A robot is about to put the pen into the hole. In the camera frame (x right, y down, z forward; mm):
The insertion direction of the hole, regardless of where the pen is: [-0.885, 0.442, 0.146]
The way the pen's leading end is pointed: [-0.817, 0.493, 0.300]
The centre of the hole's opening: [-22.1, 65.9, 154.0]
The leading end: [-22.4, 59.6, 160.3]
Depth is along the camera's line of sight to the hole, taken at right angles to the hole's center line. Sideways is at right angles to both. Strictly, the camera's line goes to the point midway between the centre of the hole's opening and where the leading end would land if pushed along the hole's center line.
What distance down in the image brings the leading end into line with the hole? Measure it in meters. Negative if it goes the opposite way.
0.0075
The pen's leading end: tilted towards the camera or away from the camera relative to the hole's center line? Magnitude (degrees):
away, 9.9°
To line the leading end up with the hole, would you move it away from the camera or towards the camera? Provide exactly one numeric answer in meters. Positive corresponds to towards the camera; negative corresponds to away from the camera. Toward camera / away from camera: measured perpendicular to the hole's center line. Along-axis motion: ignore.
0.0046
